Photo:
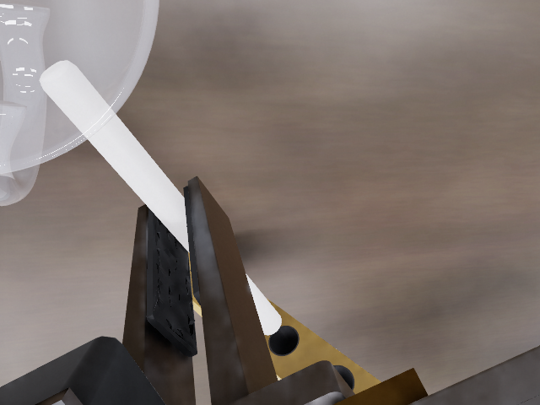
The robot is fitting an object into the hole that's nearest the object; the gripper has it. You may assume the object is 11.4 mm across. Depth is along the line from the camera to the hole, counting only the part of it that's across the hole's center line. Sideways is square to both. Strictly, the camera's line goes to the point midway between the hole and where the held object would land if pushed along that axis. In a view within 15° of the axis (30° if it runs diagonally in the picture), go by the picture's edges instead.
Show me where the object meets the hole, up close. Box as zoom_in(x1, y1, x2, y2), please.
zoom_in(230, 270, 330, 370)
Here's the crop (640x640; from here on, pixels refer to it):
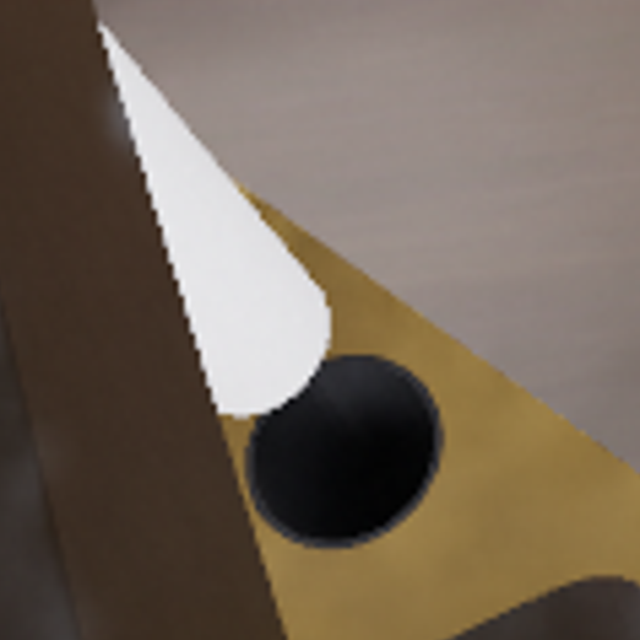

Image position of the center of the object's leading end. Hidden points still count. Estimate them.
(260, 347)

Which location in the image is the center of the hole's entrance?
(343, 449)

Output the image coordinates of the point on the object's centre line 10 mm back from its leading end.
(196, 273)

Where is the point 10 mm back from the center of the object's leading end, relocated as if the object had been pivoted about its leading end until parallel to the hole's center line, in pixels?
(213, 277)

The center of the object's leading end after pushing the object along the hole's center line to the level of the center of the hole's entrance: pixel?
(287, 385)

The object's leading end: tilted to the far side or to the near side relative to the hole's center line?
Near side

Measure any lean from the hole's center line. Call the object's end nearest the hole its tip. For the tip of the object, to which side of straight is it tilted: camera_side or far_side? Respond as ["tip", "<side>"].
["tip", "camera_side"]

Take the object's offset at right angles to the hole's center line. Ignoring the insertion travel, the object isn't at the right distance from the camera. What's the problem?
It's too far from the camera.

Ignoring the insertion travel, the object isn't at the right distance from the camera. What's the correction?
Bring it closer to the camera.
